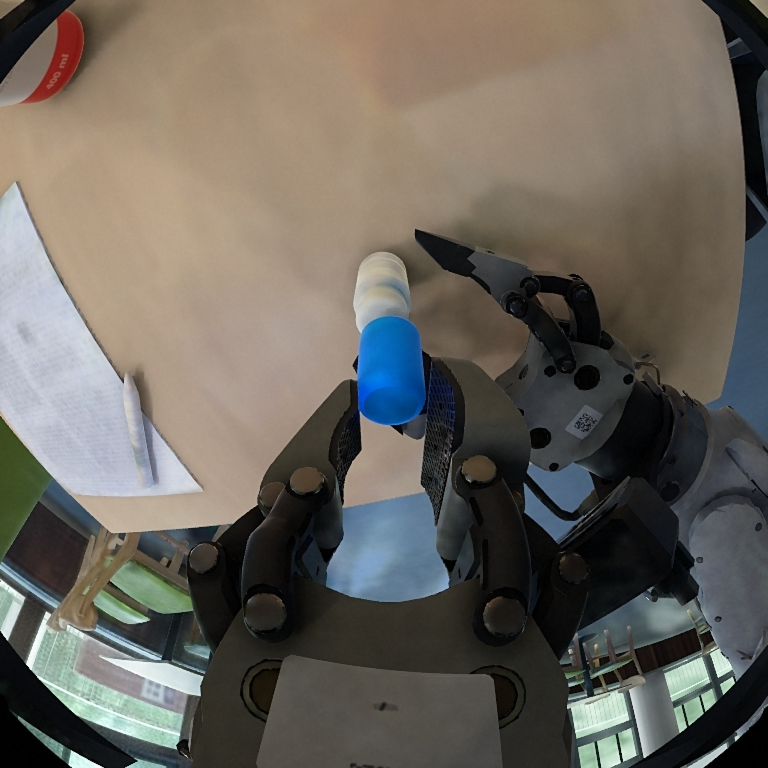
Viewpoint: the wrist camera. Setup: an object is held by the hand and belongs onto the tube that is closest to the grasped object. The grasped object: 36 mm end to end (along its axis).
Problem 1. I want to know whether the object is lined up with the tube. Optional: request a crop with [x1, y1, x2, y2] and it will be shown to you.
[270, 240, 470, 440]
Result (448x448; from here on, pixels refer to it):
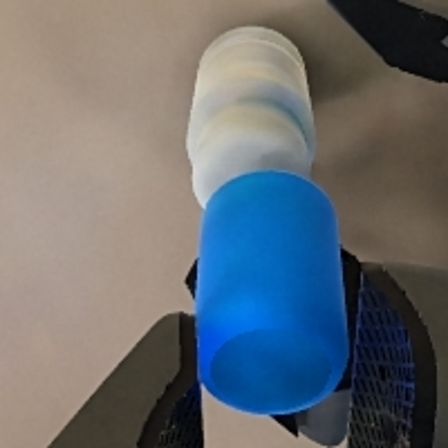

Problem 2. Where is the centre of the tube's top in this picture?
(251, 181)

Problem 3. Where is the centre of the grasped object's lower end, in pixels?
(269, 225)

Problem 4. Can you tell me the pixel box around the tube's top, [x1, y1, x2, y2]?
[192, 126, 311, 233]

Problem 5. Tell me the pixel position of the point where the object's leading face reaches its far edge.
(269, 277)

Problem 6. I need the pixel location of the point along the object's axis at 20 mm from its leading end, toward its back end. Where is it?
(269, 299)

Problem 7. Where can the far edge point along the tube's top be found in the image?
(252, 234)

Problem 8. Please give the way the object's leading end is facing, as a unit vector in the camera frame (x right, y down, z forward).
[0.01, -0.69, 0.72]

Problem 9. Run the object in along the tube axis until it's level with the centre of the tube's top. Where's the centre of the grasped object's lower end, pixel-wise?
(268, 212)

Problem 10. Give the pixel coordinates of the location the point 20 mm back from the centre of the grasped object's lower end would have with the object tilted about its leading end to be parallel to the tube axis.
(271, 285)

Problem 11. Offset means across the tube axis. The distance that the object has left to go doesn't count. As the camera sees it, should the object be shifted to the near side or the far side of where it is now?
the near side

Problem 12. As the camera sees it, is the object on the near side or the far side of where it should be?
the far side

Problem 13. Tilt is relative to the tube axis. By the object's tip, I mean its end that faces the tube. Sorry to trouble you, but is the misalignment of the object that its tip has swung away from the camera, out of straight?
No

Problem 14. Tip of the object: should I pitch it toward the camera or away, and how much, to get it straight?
Away, 8°
